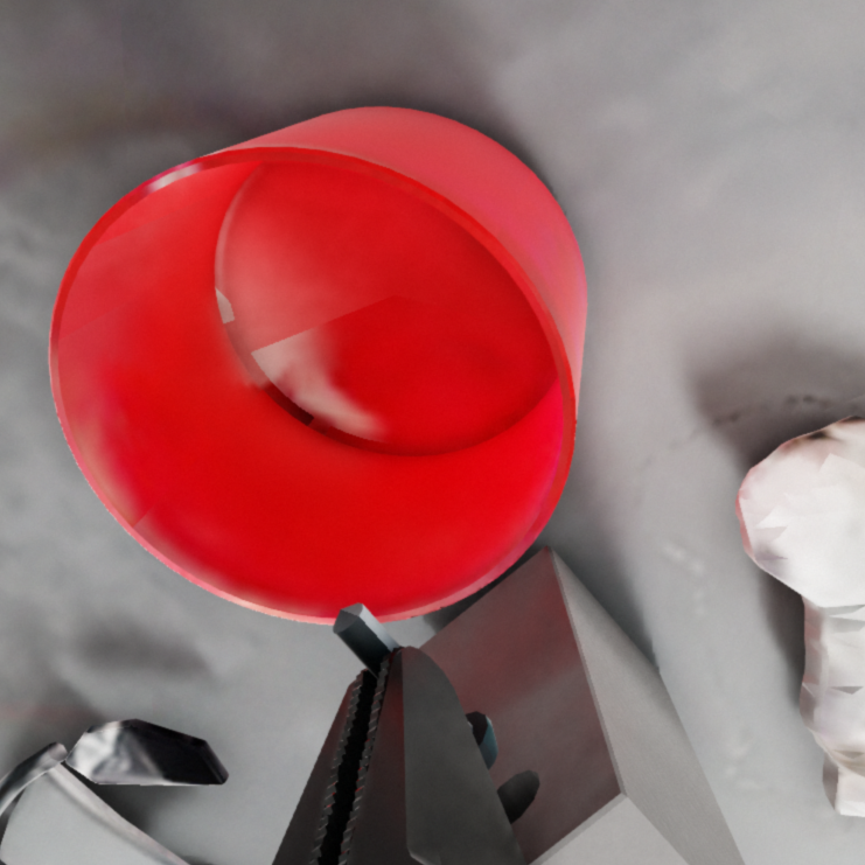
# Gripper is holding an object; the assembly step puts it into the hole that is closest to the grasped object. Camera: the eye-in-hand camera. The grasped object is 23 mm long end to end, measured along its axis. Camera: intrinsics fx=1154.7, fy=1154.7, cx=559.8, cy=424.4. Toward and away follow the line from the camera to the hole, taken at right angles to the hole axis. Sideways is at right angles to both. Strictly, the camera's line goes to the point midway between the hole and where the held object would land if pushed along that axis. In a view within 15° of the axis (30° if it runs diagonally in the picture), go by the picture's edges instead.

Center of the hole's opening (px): (510, 801)
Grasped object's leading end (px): (481, 764)
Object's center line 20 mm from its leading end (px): (357, 627)
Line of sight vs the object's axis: 62 degrees
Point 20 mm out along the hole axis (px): (383, 665)
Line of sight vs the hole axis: 65 degrees
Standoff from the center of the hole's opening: 5.2 mm
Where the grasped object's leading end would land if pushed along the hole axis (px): (513, 798)
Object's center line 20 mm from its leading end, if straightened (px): (351, 625)
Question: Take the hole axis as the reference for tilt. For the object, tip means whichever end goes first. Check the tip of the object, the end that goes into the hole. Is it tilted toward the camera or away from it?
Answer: Away from it
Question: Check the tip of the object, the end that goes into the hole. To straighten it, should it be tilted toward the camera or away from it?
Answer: Toward the camera
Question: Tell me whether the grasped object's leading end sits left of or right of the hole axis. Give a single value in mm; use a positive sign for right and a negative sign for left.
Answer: 0.4
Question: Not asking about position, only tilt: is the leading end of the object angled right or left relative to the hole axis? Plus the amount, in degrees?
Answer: Left, 1 degree
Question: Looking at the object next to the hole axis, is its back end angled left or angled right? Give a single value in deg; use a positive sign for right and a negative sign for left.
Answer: 1
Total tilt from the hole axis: 5 degrees
